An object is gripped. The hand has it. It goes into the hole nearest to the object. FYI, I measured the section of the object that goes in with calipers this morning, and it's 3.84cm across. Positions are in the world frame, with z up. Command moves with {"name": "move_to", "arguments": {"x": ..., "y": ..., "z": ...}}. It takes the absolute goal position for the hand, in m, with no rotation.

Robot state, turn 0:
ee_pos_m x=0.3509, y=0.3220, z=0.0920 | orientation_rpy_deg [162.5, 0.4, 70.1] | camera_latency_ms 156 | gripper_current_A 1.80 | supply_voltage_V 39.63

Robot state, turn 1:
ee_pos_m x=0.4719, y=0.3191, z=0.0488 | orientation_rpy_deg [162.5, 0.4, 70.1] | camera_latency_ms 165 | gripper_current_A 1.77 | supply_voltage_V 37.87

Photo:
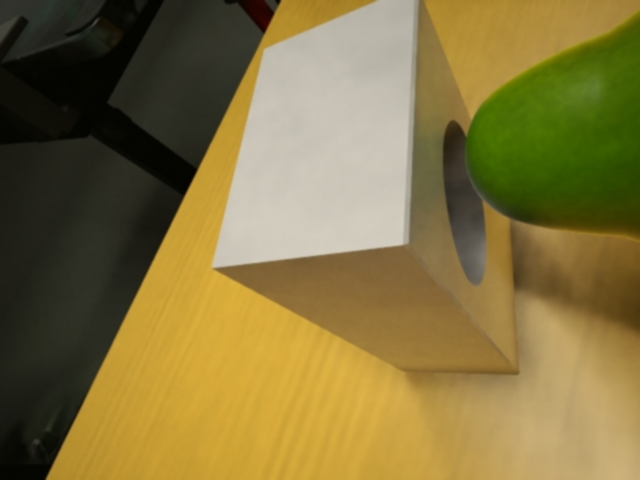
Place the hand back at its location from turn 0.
{"name": "move_to", "arguments": {"x": 0.3509, "y": 0.3220, "z": 0.0920}}
